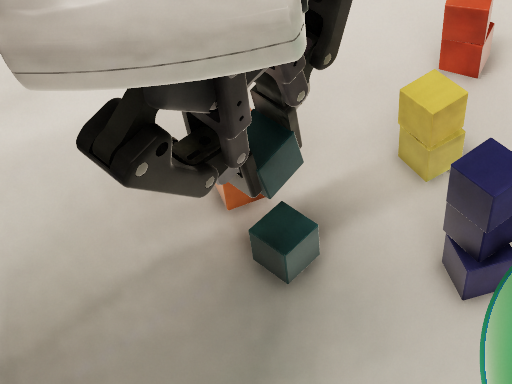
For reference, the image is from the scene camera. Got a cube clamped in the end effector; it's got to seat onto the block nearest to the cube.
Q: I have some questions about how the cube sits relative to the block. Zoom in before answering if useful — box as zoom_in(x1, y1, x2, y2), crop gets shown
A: zoom_in(170, 60, 360, 250)
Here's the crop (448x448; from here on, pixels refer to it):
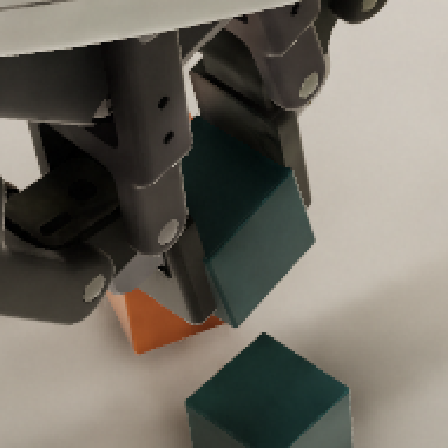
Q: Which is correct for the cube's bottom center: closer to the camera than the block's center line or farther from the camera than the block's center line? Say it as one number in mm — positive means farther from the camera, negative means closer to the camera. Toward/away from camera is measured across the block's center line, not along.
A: 9
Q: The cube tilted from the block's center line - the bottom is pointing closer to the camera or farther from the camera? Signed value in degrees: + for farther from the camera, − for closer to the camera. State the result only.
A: 8.3
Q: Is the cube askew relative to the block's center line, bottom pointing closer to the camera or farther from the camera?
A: Farther
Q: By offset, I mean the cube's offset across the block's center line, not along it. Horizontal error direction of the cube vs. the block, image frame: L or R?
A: L
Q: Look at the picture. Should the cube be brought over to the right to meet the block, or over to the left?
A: right
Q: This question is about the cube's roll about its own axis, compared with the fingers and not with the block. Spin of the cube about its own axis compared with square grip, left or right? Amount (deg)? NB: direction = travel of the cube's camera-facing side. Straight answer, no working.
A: Right, 0.9 degrees
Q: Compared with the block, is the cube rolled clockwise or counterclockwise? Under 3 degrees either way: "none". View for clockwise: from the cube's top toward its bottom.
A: none
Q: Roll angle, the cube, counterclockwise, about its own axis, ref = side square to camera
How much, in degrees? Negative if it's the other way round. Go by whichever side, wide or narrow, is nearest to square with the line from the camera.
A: 29.9
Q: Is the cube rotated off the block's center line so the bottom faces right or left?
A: Right
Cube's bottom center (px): (231, 256)
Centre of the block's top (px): (266, 393)
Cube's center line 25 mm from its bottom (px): (202, 186)
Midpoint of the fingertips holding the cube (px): (217, 239)
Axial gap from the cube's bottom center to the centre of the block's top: 34 mm
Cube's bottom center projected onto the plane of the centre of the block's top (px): (244, 363)
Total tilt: 12.0 degrees
